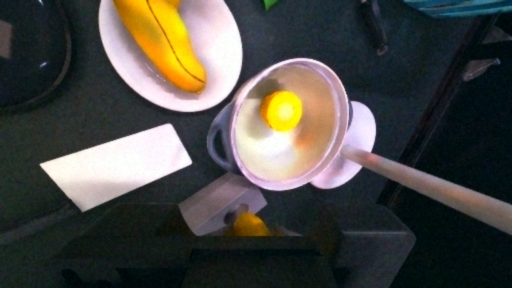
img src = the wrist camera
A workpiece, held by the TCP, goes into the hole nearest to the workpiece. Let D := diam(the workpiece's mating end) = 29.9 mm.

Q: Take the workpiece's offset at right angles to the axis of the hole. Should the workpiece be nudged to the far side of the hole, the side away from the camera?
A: Yes

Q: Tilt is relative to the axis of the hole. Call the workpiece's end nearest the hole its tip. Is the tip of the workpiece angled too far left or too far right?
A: Too far right

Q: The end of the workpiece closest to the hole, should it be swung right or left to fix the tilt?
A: It should be swung left.

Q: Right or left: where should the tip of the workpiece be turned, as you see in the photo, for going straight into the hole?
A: left

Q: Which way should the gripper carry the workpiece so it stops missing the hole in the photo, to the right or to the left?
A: It should carry it to the left.

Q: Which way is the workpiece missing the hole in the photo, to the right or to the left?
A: It's missing it to the right.

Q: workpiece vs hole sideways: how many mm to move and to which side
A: 6.2 mm, left
